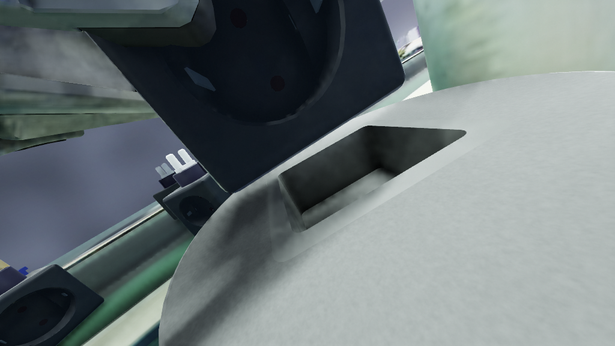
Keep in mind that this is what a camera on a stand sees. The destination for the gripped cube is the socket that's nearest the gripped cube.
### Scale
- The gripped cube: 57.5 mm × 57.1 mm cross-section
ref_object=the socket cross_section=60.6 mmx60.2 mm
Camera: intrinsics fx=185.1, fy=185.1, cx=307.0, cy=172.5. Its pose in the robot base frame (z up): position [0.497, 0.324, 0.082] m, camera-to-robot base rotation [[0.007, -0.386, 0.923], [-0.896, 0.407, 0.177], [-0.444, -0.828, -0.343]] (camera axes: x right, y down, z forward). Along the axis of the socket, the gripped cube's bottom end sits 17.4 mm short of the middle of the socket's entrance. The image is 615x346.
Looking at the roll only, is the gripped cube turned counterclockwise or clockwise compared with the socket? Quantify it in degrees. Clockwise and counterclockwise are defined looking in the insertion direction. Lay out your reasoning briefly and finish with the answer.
Across its lower end, its midline runs from x=248, y=171 to x=362, y=97
Matched to the socket, that would run from x=248, y=172 to x=360, y=98
So it's rolled about 4° clockwise
Answer: 4° clockwise
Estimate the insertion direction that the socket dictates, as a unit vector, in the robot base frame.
[0.00, 0.00, -1.00]
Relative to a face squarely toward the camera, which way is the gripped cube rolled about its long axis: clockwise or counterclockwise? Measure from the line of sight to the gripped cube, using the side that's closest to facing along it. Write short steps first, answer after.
Across its lower end, its midline runs from x=248, y=171 to x=362, y=97
Square to the camera, that would run from x=249, y=169 to x=364, y=97
So it's rolled about 4° counterclockwise
Answer: Counterclockwise
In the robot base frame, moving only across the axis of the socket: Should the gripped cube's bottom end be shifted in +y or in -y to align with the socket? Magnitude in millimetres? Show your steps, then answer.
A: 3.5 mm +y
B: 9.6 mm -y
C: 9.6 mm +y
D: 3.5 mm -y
Move right ≈ 9.6 mm, along [0.04, -1.00, 0.00]
Move away from the camera ≈ 1.0 mm, along [1.00, 0.04, 0.00]
y: 9.6 × -1.0 + 1.0 × 0.04 = -9.6 mm
Answer: B
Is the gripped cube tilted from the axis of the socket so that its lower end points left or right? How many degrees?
5° right
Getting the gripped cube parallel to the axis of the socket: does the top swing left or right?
Right
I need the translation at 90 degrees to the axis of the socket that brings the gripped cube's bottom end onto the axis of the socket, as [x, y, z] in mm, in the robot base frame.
[1.4, -9.6, 0.0]
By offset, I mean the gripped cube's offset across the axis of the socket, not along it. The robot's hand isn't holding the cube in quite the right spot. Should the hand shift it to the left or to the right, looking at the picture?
It should shift it to the right.
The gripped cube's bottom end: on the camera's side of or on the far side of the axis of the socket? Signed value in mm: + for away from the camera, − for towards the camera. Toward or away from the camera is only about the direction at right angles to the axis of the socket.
-1.0
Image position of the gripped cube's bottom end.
x=305, y=134
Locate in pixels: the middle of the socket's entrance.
x=343, y=160
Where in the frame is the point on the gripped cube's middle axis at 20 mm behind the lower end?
x=276, y=87
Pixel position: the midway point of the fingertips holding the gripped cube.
x=241, y=44
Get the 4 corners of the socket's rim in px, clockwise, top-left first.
x=276, y=175, x=365, y=125, x=473, y=130, x=292, y=238
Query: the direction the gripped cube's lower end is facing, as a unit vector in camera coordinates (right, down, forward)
[0.51, 0.79, 0.33]
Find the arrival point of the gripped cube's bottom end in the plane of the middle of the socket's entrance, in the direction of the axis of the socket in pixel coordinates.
x=323, y=170
